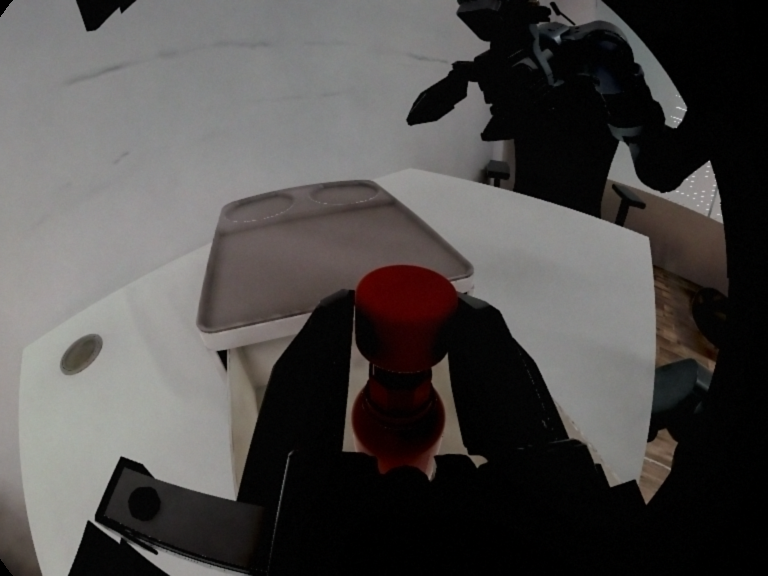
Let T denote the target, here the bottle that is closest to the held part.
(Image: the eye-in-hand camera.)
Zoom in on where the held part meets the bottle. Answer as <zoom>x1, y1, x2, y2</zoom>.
<zoom>300, 230, 510, 440</zoom>
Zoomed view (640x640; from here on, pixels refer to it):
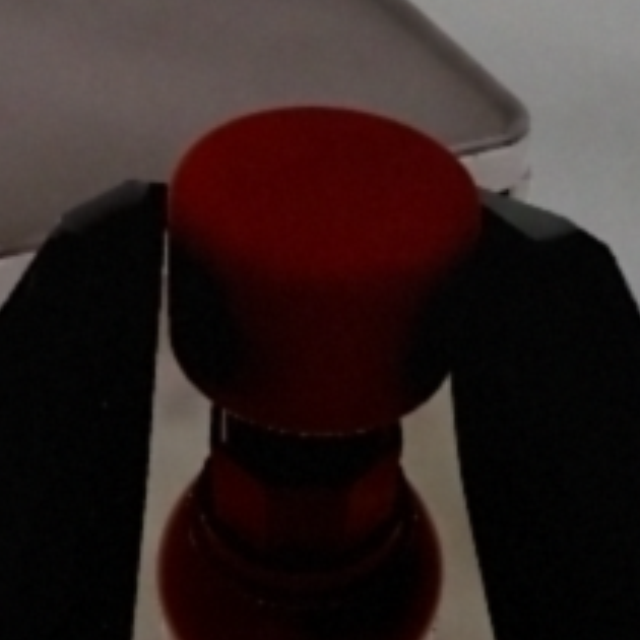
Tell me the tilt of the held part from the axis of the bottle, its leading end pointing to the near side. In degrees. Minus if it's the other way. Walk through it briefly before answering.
If it were straight, the held part would be seen about 46° from end-on
It's seen about 49° from end-on
Its upper end leans 49 - 46 = 3° to the far side, so its leading end points to the near side
Answer: 3
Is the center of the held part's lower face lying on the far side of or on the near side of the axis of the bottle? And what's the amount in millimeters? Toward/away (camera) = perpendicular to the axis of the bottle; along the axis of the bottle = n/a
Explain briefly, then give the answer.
Leading end at [312, 332], bottle at [306, 411]
Gap along the axis ≈ 19.0 mm
Pushed straight on, it lands at [308, 445]
Its miss has a component of 33.8 px to the near side
Scale that way ≈ 6.19 px/mm
Offset = 33.8 / 6.19 = 5.5 mm
Answer: near side, 5.5 mm
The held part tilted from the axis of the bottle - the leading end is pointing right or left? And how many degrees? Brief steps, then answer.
Leading end at [312, 332]
20 mm back along its center line: [328, 173]
If it were straight, that would be at [317, 178]
The difference has a component of 10.7 px right
At about 10.59 px/mm, that's 10.7 / 10.59 = 1.0 mm
Its upper end leans asin(1.0 / 20) = 3° that way, so its leading end points left
Answer: left, 3°
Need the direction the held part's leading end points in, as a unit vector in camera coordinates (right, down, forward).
[-0.04, 0.84, 0.54]
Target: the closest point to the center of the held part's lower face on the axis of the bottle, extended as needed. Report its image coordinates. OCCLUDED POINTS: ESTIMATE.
[310, 298]
